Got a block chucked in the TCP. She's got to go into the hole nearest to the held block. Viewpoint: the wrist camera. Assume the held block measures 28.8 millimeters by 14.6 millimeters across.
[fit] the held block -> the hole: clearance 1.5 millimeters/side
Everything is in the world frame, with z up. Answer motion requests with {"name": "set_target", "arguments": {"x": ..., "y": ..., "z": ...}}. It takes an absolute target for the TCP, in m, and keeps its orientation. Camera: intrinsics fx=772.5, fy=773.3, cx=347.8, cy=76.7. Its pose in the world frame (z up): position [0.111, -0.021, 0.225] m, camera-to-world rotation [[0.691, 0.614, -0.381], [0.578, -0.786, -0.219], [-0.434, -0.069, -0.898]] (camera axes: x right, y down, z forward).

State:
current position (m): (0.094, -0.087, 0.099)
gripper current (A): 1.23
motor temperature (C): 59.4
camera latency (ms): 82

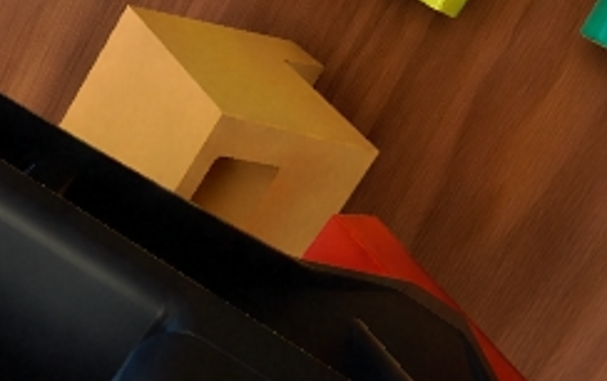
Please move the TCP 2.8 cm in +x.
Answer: {"name": "set_target", "arguments": {"x": 0.122, "y": -0.087, "z": 0.099}}
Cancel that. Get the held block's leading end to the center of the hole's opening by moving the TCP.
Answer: {"name": "set_target", "arguments": {"x": 0.074, "y": -0.093, "z": 0.106}}
